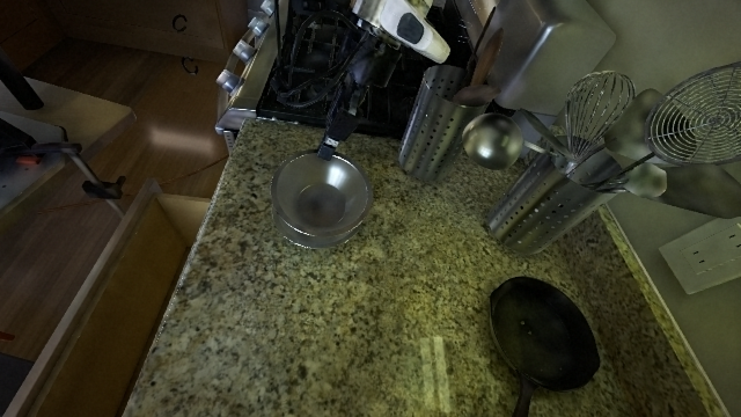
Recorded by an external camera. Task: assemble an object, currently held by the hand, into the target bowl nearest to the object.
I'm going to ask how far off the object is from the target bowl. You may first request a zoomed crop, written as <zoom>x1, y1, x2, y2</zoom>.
<zoom>260, 140, 410, 290</zoom>
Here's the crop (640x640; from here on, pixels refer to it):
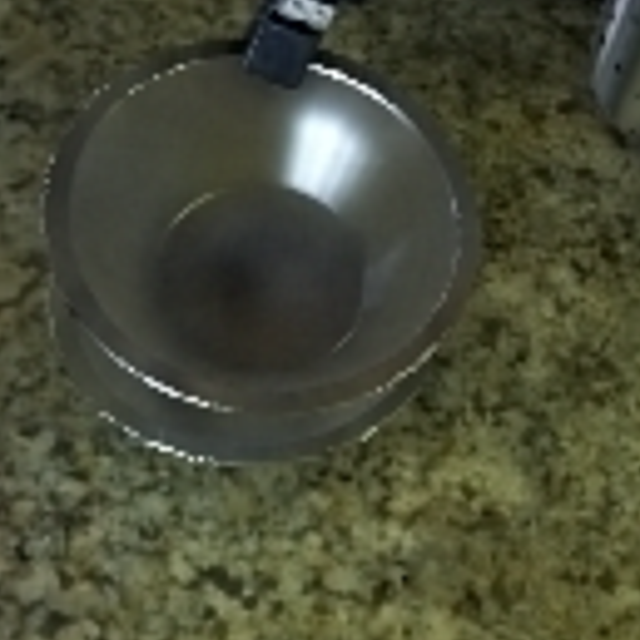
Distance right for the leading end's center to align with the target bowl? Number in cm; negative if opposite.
-0.15
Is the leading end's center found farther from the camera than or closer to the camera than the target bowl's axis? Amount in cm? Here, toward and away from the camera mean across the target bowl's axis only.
farther, 0.05 cm
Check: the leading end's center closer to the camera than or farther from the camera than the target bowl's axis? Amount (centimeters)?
farther, 0.05 cm
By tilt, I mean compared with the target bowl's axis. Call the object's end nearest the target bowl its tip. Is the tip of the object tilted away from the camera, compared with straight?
Yes
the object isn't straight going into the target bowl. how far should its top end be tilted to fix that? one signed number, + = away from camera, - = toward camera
+9°
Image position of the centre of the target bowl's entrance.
[252, 291]
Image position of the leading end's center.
[257, 280]
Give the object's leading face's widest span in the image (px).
213 px
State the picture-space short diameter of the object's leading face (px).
185 px
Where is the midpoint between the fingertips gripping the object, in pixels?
[267, 69]
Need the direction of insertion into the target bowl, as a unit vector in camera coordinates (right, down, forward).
[-0.18, 0.59, 0.79]
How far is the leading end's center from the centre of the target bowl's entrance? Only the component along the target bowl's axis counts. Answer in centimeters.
Unclear at this size: roughly 0.00 to 2.10 cm. A closer look would help.
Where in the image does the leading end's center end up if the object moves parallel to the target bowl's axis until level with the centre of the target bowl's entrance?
[256, 290]
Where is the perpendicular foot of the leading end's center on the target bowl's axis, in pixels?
[253, 281]
